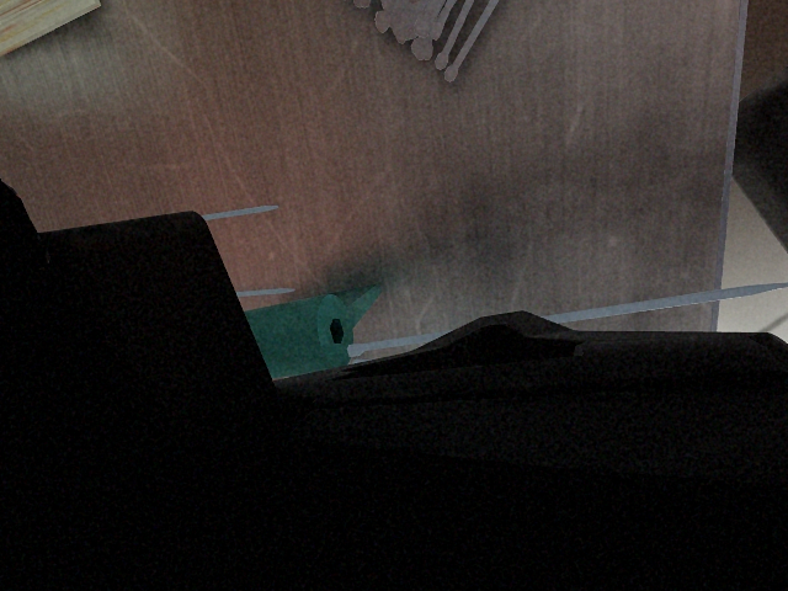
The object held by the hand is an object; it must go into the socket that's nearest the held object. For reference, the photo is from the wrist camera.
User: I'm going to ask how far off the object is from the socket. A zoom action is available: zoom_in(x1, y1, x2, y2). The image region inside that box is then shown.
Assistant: zoom_in(290, 280, 420, 410)
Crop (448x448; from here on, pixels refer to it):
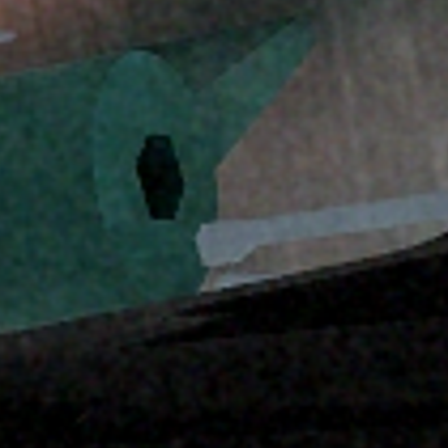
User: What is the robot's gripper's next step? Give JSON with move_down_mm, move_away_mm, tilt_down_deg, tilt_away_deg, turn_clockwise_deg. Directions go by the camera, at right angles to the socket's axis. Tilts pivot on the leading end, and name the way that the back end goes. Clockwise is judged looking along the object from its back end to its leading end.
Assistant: {"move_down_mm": -7.5, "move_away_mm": 0.4, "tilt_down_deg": 0, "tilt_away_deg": 6, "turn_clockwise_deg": 0}
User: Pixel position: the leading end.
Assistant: (198, 246)
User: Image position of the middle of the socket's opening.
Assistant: (161, 177)
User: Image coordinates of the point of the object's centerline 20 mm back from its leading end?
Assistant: (380, 219)
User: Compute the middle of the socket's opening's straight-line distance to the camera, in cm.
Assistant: 13.2 cm
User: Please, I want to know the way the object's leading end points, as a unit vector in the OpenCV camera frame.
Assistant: [-0.90, 0.18, 0.40]
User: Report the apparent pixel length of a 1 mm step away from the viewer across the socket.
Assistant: 4.6
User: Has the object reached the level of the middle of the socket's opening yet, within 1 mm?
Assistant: no
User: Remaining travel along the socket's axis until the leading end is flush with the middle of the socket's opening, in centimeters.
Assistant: 0.32 cm
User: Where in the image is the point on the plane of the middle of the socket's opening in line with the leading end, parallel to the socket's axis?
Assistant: (169, 250)
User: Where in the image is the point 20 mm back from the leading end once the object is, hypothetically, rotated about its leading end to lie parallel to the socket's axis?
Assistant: (388, 217)
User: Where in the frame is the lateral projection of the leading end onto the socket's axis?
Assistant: (189, 172)
